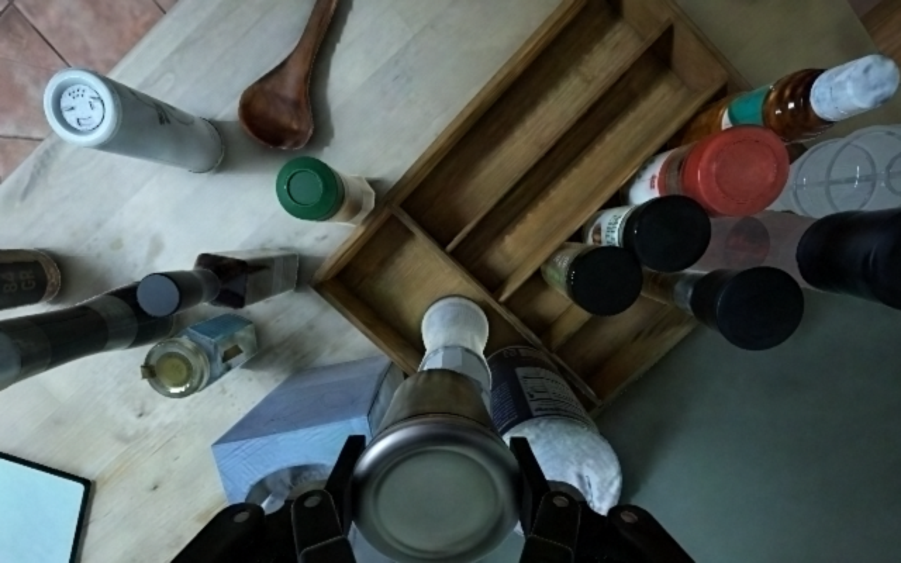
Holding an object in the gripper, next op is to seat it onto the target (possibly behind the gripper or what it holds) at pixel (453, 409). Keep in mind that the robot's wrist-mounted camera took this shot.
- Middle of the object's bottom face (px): [437, 409]
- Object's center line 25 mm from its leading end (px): [437, 440]
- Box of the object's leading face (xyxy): [391, 367, 483, 450]
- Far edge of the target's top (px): [450, 446]
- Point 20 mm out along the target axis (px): [453, 430]
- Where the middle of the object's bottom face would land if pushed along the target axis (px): [438, 405]
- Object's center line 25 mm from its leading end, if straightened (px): [434, 436]
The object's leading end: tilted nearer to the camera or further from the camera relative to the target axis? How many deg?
Nearer, 4.4°
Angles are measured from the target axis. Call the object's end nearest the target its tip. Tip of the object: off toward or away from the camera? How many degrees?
Toward, 4.4°
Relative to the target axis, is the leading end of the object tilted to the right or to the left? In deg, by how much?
Left, 3.2°
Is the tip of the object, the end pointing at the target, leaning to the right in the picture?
No
